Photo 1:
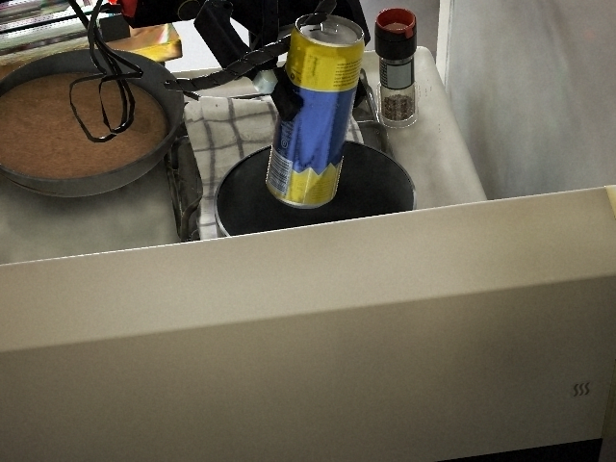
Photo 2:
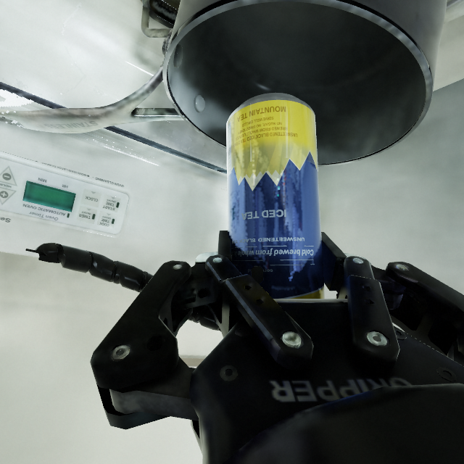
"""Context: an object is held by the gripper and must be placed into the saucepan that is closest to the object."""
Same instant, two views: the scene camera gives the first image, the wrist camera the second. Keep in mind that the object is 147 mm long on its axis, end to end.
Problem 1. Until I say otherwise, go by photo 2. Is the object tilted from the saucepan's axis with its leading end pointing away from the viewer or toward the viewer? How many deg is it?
Away, 1°
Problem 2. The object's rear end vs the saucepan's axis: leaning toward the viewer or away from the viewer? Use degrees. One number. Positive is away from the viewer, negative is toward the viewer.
-1
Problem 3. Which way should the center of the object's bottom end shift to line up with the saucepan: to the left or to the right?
Right
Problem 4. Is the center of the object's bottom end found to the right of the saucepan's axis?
No
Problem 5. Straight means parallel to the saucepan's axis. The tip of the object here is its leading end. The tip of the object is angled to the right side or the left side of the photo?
It is angled to the left side.
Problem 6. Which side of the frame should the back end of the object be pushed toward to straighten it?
Left
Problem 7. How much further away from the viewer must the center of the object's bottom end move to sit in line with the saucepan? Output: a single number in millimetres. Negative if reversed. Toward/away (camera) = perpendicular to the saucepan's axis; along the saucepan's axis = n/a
8
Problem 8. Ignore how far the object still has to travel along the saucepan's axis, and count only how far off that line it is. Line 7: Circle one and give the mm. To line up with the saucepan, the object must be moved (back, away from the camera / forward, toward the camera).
Back, away from the camera, 8 mm
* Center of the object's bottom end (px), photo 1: [299, 193]
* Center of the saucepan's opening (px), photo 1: [315, 198]
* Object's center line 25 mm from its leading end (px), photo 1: [304, 167]
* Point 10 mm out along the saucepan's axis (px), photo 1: [314, 189]
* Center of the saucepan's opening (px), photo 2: [282, 117]
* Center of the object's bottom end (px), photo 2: [269, 115]
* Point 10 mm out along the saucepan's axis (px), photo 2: [280, 130]
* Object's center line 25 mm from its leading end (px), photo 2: [270, 151]
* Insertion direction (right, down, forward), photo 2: [0.22, -0.97, 0.09]
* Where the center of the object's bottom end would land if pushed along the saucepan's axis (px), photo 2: [270, 107]
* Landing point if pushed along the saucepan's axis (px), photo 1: [299, 198]
